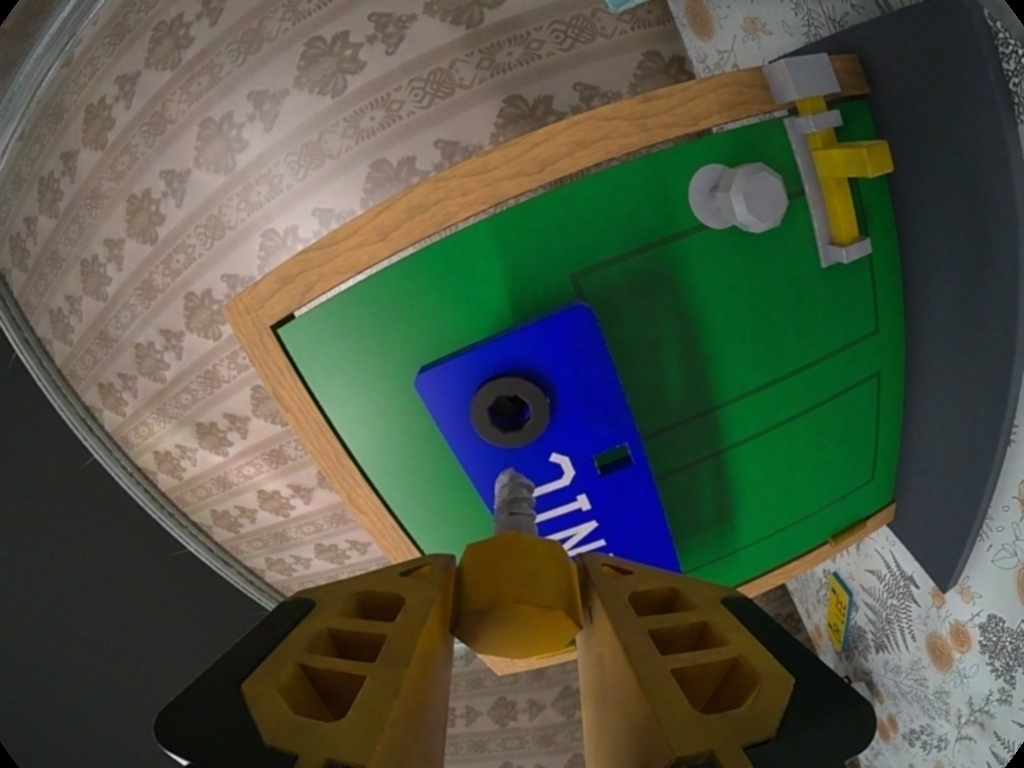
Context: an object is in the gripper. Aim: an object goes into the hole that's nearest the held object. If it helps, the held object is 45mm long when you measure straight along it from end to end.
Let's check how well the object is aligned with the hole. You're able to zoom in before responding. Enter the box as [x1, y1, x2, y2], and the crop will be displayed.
[350, 320, 650, 620]
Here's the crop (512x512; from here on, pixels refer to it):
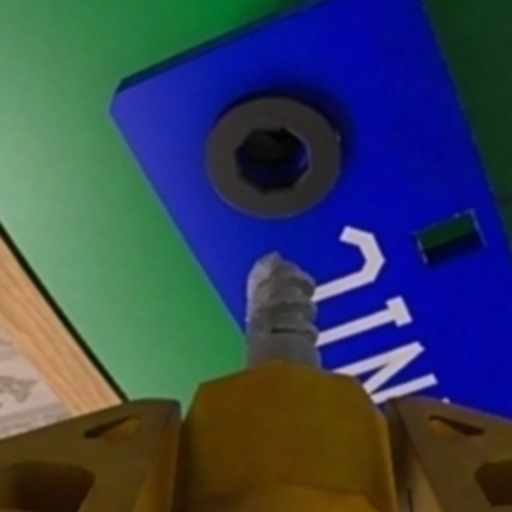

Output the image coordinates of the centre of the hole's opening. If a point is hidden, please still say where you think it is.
(273, 160)

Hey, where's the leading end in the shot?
(281, 273)

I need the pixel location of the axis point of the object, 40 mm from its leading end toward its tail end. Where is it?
(283, 501)

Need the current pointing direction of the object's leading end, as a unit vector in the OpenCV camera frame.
[0.00, -0.50, 0.87]

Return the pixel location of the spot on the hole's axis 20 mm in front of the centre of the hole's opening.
(272, 222)

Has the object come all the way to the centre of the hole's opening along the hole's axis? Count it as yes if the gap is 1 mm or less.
no

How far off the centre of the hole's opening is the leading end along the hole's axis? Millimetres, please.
21.8 mm

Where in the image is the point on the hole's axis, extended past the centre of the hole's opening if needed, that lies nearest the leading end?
(272, 229)

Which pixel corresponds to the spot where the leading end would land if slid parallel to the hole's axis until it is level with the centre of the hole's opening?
(280, 201)

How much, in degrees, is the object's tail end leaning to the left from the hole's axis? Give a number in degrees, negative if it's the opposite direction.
0

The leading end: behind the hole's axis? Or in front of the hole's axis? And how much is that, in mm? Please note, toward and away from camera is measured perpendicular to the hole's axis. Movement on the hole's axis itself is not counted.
behind, 8.2 mm

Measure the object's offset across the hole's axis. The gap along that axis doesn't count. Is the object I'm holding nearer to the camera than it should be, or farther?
It's farther than it should be.

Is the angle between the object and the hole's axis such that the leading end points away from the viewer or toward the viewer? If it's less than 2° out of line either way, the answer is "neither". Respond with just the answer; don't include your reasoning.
toward

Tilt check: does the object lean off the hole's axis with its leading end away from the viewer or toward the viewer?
toward
